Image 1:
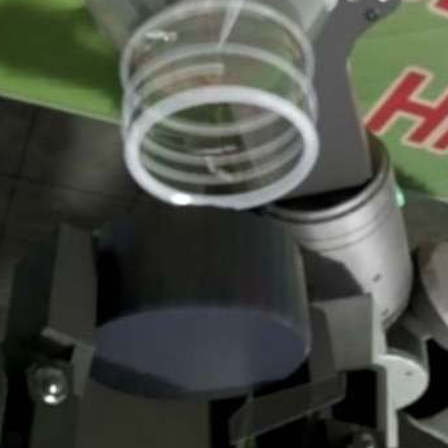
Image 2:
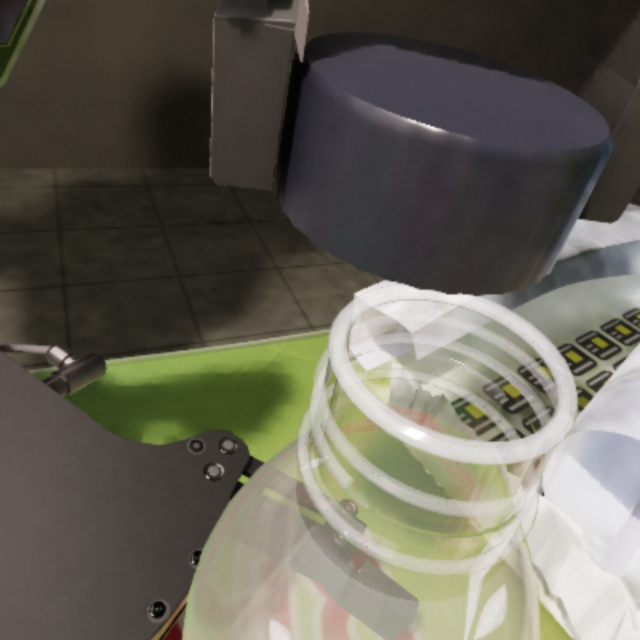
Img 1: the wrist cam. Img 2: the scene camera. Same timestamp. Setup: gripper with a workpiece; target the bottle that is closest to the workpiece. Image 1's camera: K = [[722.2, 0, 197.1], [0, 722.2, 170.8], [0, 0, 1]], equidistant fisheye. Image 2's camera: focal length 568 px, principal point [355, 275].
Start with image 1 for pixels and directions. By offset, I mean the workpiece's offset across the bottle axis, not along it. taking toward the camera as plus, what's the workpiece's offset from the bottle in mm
-15.3 mm
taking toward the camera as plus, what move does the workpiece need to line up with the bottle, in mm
+15.3 mm
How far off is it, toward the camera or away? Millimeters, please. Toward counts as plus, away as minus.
-15.3 mm
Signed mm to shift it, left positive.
-6.1 mm
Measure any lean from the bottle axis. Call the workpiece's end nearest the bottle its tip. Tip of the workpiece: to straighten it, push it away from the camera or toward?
Toward
